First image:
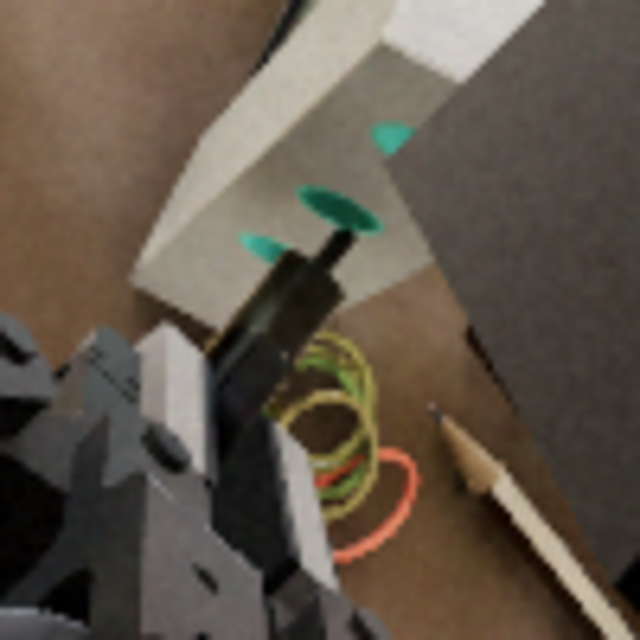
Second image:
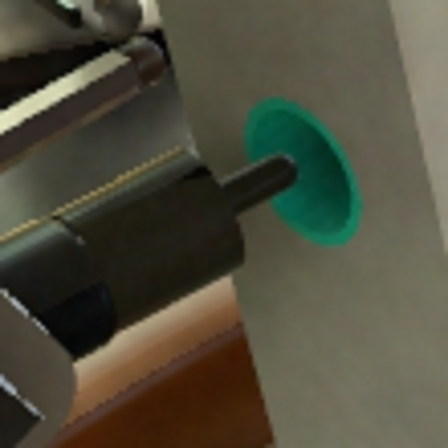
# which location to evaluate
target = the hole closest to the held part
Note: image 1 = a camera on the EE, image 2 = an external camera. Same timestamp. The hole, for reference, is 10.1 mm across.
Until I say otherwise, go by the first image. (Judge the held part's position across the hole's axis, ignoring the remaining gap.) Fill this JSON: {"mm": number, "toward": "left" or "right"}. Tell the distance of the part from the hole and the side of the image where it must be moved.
{"mm": 2.3, "toward": "left"}
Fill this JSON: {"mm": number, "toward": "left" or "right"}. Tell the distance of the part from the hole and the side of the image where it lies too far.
{"mm": 2.3, "toward": "right"}
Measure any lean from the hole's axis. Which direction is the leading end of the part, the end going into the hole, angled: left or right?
right
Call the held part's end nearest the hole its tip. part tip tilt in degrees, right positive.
13
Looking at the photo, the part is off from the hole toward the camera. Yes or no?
Yes
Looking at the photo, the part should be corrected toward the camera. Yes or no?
No
